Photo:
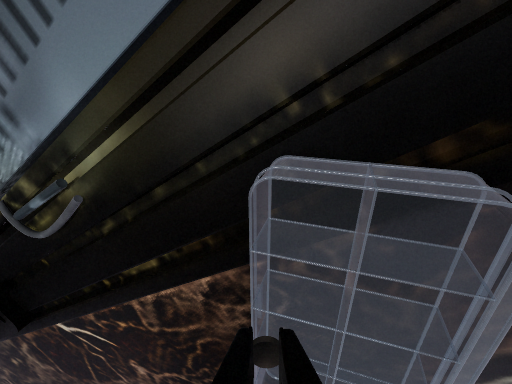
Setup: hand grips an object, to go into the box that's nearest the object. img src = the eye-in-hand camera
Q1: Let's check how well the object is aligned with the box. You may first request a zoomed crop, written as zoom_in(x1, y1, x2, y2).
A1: zoom_in(150, 164, 370, 384)
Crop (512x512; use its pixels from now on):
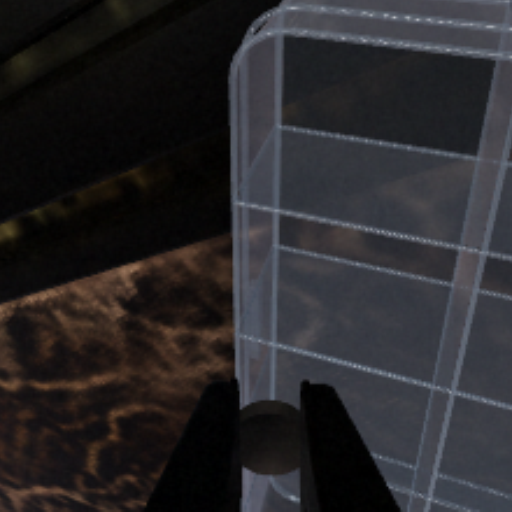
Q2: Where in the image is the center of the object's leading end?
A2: (270, 424)
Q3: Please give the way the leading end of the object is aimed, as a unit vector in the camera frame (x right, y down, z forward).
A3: [0.05, -0.29, 0.96]
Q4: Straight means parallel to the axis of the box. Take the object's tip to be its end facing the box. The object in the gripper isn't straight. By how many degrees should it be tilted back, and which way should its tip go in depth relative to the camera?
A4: 11°, tip toward the camera
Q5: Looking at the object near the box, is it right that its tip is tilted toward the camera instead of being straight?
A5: No
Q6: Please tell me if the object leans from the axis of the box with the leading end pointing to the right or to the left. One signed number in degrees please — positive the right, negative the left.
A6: -13
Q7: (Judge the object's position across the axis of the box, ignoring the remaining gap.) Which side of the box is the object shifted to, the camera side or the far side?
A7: The far side, 3.8 mm.
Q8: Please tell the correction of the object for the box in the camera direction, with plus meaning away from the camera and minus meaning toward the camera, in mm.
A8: -3.8 mm
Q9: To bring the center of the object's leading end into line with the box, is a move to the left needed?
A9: No
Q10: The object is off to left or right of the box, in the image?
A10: Left
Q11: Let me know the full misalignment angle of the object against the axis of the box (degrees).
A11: 17°
